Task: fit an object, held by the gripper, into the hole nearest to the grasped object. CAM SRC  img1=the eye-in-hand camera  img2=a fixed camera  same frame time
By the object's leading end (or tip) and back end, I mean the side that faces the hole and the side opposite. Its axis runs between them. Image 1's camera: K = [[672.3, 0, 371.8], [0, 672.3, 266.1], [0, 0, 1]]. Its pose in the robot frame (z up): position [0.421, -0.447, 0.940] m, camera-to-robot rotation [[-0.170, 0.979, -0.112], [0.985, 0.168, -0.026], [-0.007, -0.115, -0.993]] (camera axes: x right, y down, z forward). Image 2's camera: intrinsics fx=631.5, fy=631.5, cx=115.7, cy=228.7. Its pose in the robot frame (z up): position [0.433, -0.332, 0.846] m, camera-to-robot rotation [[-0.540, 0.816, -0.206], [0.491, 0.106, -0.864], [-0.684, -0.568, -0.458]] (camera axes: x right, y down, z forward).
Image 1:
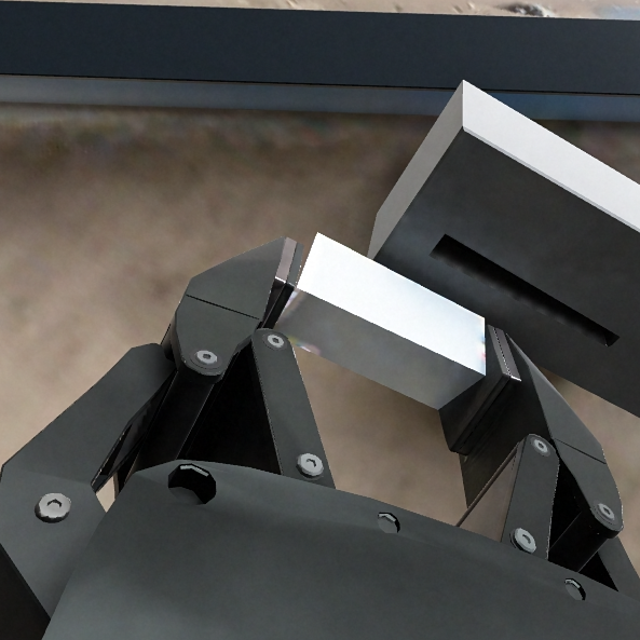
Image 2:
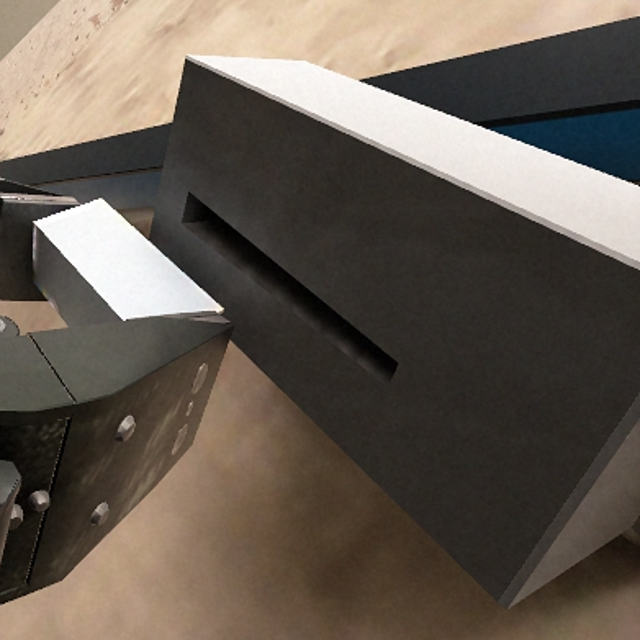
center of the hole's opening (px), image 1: (530, 292)
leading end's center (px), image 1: (403, 277)
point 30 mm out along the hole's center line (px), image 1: (541, 374)
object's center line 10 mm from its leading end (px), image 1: (397, 306)
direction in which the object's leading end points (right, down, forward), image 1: [0.15, -0.66, 0.73]
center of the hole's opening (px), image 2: (270, 272)
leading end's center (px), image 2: (155, 248)
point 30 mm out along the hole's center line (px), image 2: (119, 297)
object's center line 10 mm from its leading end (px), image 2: (114, 260)
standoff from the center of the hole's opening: 3.0 mm
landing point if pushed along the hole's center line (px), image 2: (167, 246)
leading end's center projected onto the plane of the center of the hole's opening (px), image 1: (403, 270)
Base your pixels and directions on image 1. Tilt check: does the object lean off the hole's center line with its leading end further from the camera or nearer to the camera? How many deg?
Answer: 9° nearer
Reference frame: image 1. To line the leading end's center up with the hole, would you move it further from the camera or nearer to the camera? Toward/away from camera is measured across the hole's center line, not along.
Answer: further
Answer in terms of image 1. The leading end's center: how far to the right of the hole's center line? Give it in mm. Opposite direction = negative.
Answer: -30.9
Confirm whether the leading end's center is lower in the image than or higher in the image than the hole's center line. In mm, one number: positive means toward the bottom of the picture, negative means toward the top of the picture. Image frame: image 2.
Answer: -7.6
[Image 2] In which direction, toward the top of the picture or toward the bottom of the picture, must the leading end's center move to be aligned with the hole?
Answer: down
